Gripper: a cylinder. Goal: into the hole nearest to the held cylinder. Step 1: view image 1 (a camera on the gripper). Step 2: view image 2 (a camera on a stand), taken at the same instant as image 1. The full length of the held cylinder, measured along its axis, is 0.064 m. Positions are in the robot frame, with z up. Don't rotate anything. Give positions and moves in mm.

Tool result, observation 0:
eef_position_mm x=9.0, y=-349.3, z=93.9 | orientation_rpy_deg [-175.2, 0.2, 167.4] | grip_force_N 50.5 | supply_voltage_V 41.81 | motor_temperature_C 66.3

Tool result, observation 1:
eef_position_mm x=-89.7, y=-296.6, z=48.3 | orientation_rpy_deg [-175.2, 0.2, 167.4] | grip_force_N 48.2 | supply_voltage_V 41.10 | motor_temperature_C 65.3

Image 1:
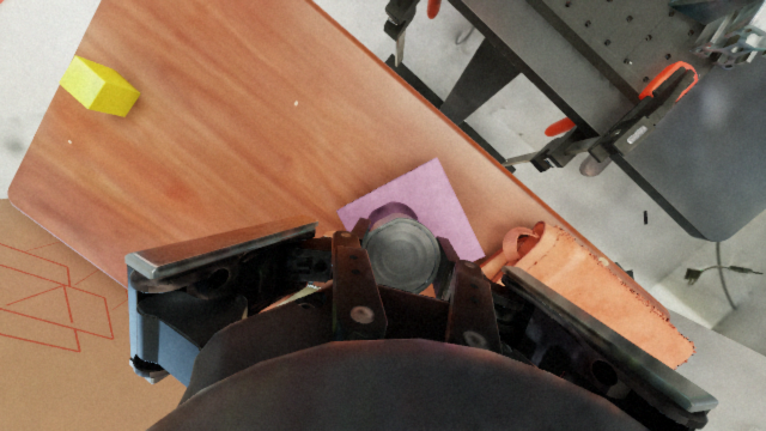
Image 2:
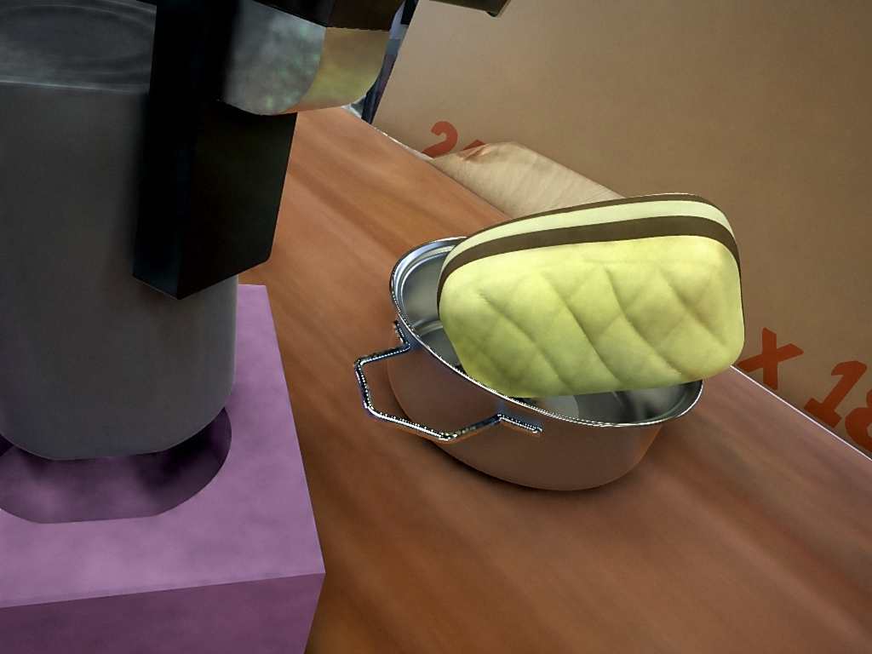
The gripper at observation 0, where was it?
x=9.0, y=-349.3, z=93.9

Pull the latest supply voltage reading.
41.10 V
